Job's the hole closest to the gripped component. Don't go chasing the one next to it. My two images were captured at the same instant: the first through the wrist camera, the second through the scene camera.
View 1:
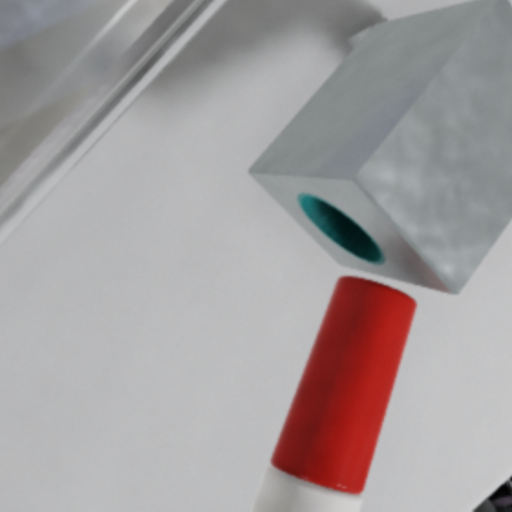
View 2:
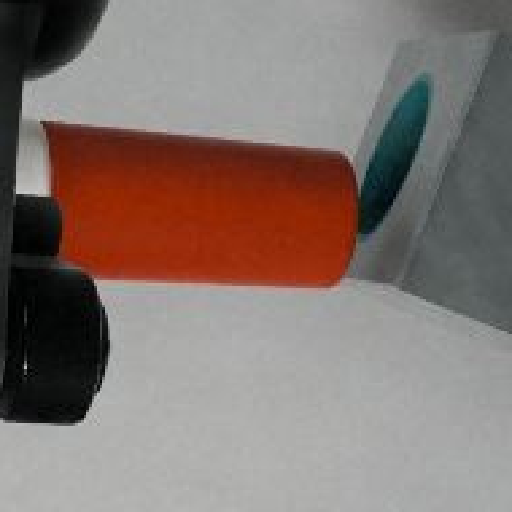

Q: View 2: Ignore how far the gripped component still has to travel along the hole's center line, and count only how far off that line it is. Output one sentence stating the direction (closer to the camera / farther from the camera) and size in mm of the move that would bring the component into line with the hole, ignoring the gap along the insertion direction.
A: Move it 8.9 mm farther from the camera.

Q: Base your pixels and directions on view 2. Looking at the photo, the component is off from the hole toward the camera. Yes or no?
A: Yes

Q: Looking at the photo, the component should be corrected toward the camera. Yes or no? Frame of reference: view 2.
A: No

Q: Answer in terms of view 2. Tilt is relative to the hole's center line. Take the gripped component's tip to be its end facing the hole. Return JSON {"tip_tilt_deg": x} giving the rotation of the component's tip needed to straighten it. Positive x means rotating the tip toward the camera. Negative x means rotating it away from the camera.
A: {"tip_tilt_deg": 8}

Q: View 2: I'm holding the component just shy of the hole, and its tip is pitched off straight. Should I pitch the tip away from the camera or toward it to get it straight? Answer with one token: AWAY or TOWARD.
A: TOWARD

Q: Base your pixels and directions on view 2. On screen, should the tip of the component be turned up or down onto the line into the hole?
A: down

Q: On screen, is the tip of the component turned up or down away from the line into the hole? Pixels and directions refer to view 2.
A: up

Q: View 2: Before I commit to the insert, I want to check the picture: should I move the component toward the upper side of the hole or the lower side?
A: Move it toward the upper side in the picture.

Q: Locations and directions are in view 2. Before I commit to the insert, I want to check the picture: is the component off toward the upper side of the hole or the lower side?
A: It's off toward the lower side in the picture.

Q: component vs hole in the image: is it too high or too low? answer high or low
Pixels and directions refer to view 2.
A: low
